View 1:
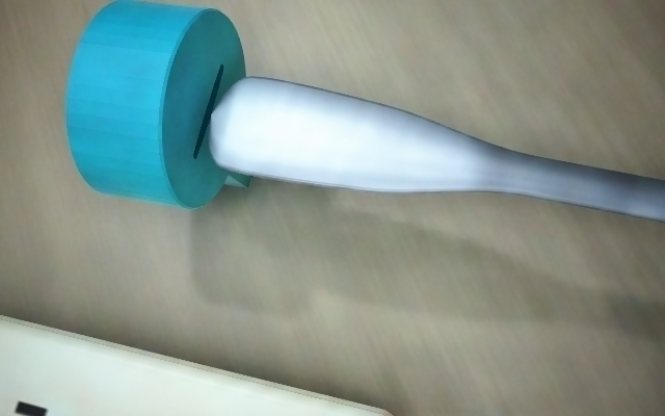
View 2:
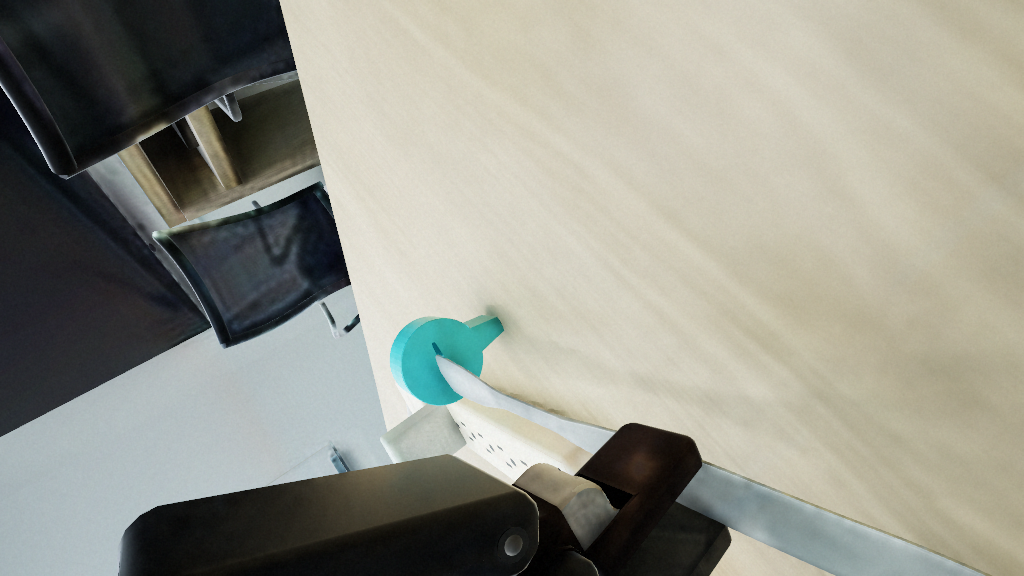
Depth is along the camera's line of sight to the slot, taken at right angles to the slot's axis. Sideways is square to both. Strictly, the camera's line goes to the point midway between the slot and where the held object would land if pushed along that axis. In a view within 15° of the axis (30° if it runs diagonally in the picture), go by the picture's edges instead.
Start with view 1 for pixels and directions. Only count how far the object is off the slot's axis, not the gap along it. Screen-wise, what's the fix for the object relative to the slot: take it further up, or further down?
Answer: Take it further up on the screen.

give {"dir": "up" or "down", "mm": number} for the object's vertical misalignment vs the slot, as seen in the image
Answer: {"dir": "down", "mm": 0.9}

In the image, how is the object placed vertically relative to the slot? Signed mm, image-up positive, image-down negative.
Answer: -0.9 mm

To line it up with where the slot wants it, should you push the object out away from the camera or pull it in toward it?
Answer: Push out

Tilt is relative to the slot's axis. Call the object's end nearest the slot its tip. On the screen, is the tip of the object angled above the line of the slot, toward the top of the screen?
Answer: Yes

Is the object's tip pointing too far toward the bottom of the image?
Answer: No
